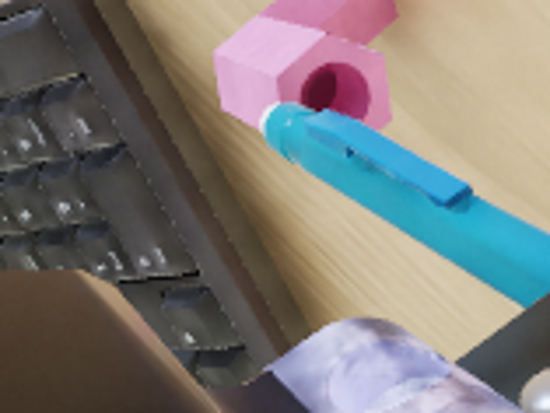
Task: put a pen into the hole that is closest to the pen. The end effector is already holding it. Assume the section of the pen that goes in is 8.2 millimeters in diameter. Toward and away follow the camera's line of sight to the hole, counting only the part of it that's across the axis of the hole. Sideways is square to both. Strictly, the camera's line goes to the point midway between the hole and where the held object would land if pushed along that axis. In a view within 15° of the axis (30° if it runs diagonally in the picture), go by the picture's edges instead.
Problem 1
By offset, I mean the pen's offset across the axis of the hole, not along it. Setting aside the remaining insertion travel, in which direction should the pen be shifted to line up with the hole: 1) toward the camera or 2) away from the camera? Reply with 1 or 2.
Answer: 2
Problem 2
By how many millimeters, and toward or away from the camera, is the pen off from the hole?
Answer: 7.6 mm toward the camera.
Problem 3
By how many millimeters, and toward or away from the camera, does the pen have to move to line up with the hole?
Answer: 7.6 mm away from the camera.
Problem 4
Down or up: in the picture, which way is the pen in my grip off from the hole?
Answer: down
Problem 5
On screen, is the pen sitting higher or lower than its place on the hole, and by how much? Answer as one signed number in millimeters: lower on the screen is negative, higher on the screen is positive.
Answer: -6.9 mm
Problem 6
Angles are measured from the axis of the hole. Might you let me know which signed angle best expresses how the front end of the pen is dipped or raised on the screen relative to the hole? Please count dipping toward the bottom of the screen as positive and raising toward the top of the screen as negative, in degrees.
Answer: -2°
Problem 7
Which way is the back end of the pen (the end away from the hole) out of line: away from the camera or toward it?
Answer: Away from the camera
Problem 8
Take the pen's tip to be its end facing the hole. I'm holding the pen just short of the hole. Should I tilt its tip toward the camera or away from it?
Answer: Away from the camera.
